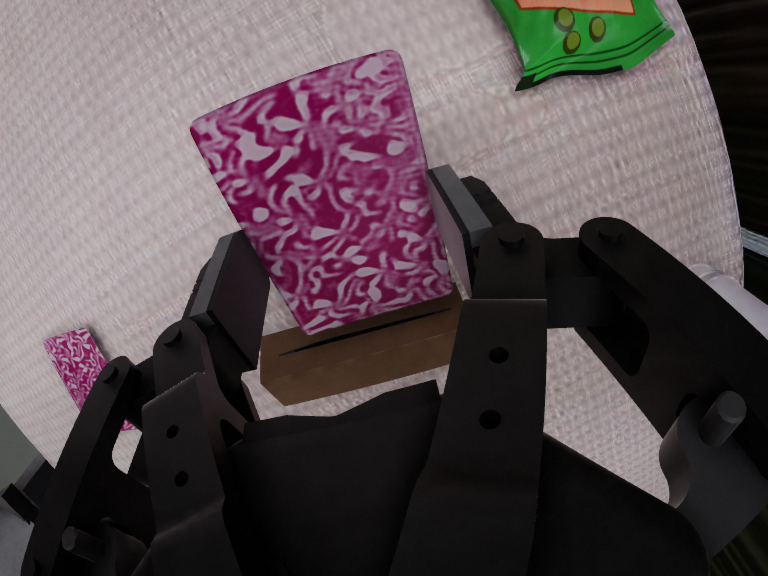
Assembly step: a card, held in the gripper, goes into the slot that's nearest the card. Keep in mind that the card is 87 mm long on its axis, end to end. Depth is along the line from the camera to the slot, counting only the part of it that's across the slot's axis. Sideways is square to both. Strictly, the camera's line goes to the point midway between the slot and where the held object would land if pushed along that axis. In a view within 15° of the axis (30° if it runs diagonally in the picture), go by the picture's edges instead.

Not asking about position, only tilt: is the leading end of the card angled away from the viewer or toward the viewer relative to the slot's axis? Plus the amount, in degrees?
Toward, 5.9°
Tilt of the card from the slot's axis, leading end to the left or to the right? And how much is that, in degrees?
Right, 0.5°
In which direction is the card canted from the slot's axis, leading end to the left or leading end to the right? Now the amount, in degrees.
Right, 0.5°
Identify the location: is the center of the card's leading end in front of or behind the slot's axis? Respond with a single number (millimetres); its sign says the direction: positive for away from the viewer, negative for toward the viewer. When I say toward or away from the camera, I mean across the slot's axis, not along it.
-3.5
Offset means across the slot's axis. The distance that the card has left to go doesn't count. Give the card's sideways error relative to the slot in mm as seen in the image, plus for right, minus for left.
+8.1 mm
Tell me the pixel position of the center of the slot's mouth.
(362, 331)
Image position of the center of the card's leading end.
(378, 314)
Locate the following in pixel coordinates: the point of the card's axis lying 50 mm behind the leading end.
(333, 201)
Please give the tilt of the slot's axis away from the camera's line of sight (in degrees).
36.6°
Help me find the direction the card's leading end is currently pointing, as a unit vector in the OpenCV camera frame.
[0.25, 0.69, 0.68]
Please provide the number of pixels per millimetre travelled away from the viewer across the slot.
2.1
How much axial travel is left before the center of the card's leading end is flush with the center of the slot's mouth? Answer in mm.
10.3 mm
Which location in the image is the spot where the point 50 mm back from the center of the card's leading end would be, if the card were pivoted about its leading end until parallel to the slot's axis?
(338, 209)
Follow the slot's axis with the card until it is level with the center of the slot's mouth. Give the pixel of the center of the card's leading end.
(384, 330)
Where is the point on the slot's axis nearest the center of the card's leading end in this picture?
(355, 316)
